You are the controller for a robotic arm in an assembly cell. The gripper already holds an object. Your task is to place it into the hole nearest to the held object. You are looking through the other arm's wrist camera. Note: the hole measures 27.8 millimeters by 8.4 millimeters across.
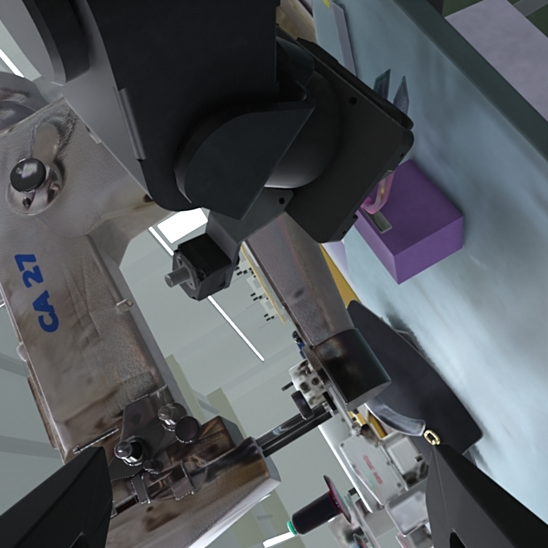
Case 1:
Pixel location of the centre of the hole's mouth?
(375, 216)
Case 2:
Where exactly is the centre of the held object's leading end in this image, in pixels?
(367, 206)
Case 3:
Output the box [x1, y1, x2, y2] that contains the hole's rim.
[361, 201, 391, 232]
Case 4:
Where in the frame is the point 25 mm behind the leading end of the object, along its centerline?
(372, 180)
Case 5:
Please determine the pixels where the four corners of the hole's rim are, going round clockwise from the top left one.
(361, 206), (370, 201), (391, 226), (381, 232)
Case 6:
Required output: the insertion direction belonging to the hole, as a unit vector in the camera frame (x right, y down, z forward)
[0.26, 0.49, 0.83]
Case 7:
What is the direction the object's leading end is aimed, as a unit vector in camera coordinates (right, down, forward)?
[-0.01, 0.60, 0.80]
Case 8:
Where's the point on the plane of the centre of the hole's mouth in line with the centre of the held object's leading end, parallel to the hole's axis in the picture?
(370, 221)
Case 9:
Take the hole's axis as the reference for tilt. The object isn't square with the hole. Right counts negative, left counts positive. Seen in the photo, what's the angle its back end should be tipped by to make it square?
16°
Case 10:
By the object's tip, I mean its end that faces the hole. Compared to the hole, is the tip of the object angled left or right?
Left.
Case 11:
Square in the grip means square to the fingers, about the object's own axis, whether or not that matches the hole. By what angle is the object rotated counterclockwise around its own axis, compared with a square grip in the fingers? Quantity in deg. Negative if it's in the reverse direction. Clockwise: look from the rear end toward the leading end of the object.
-1
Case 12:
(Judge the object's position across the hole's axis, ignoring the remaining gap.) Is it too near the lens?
Yes
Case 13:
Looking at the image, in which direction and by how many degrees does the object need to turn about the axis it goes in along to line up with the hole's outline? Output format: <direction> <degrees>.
clockwise 13
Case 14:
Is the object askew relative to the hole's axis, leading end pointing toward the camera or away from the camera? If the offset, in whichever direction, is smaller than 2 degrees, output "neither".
toward
